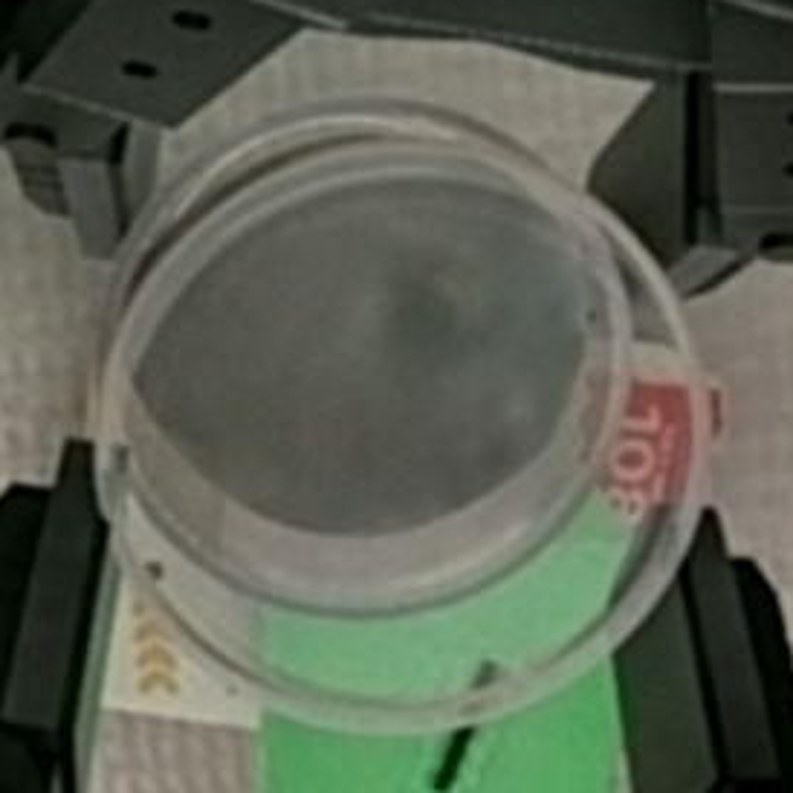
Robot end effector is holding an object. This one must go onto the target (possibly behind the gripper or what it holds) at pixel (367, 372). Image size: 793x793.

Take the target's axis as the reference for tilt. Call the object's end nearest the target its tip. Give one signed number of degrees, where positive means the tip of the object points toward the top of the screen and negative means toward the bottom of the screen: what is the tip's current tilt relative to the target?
2.7
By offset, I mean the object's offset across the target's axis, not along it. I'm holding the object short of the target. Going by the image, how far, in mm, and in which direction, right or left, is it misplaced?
3.4 mm, right
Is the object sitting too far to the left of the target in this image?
No
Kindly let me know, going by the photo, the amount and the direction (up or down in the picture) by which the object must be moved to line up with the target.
Up, 5.9 mm
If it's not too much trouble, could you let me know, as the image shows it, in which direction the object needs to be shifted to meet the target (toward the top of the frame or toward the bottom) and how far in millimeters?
Toward the top of the frame, 5.9 mm
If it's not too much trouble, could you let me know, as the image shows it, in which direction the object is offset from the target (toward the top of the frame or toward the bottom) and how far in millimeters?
Toward the bottom of the frame, 5.9 mm
